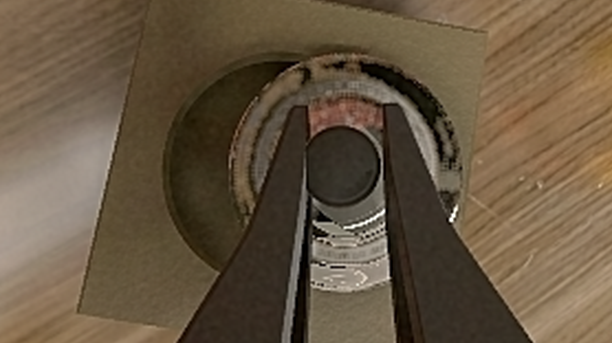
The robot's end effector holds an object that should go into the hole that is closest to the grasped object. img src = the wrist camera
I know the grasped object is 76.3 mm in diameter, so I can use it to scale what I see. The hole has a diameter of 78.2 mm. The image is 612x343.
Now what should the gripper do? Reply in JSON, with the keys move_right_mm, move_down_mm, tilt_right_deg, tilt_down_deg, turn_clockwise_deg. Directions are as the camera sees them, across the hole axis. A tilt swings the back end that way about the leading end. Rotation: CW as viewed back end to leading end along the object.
{"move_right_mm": -21.2, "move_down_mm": -1.1, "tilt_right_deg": 7, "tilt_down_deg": -1, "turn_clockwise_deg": 0}
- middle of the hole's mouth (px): [280, 166]
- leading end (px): [345, 169]
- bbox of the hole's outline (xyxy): [161, 51, 394, 287]
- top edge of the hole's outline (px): [282, 51]
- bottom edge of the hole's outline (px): [278, 288]
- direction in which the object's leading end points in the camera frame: [0.01, 0.19, 0.98]
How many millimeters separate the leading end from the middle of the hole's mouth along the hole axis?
Hard to tell from nearly end-on: probably 2 to 30 mm. A side view would help.
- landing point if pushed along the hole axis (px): [343, 169]
